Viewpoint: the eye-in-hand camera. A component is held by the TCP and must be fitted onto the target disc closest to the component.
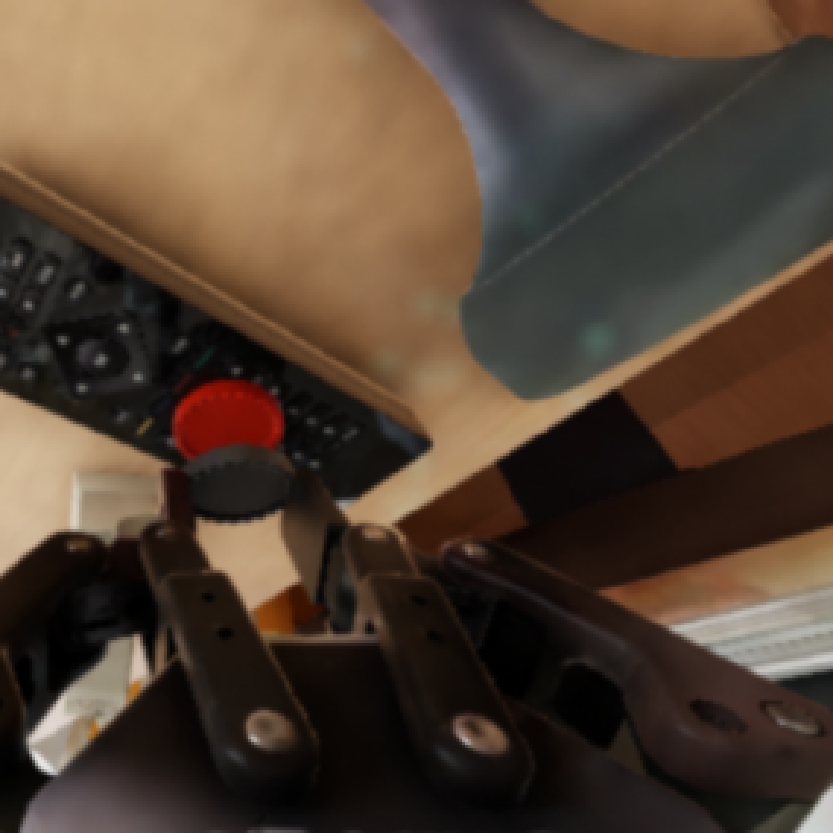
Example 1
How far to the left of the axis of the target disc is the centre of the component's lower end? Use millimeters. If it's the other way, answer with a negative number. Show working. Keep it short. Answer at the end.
Leading end at (234, 477), target disc at (228, 434)
Gap along the axis ≈ 17.2 mm
Pushed straight on, it lands at (229, 434)
Its miss has a component of 1.0 px to the right
Scale that way ≈ 3.35 px/mm
Offset = 1.0 / 3.35 = 0.3 mm
So: -0.3
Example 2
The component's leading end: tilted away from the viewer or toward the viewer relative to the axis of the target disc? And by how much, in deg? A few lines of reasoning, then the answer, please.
Leading end at (234, 477)
10 mm back along its center line: (237, 507)
If it were straight, that would be at (238, 505)
The difference has a component of 2.6 px away from the viewer
At about 2.23 px/mm, that's 2.6 / 2.23 = 1.2 mm
Its rear end leans asin(1.2 / 10) = 7° that way, so its leading end points toward the viewer
So: 7° toward
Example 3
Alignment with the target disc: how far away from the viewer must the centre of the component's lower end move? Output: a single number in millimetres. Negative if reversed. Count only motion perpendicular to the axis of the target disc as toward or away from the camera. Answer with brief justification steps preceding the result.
Leading end at (234, 477), target disc at (228, 434)
Gap along the axis ≈ 17.2 mm
Pushed straight on, it lands at (229, 434)
Its miss has a component of 0.6 px away from the viewer
Scale that way ≈ 2.32 px/mm
Offset = 0.6 / 2.32 = 0.3 mm
So: -0.3
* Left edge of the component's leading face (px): (177, 483)
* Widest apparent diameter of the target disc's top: 110 px
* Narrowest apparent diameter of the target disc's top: 76 px
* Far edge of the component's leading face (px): (238, 506)
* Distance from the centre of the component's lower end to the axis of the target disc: 0.4 mm
